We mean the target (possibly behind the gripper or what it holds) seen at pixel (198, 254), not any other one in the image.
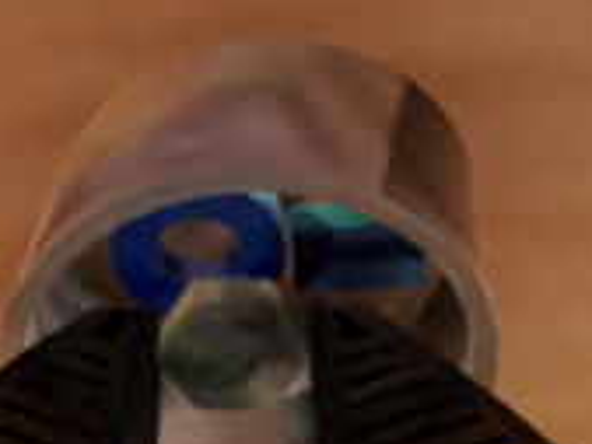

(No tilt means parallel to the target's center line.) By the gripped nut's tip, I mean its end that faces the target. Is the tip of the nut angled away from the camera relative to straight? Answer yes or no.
no
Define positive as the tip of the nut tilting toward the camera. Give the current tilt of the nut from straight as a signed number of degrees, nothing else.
5
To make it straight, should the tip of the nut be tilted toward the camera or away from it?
The tip should be tilted 5° away from the camera.
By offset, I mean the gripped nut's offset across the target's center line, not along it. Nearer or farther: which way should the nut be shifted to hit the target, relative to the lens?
Nearer
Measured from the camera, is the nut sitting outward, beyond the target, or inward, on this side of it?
Outward
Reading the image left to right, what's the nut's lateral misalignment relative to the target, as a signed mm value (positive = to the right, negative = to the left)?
+3.3 mm
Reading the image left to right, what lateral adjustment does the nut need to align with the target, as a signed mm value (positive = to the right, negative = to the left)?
-3.3 mm
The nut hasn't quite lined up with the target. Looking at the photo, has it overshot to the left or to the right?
It has overshot to the right.
